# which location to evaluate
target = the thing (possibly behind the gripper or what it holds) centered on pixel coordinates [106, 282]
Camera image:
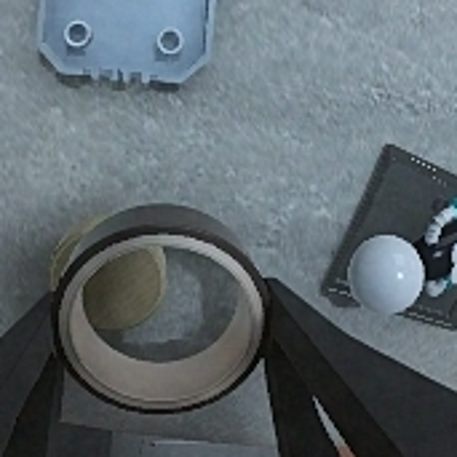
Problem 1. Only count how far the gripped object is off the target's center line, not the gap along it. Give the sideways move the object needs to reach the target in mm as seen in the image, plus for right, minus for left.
-14.0 mm

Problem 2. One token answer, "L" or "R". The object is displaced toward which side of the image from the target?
R

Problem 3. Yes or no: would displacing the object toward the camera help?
No

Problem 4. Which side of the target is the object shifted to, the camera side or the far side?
The camera side, 1.8 mm.

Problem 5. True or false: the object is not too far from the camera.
True
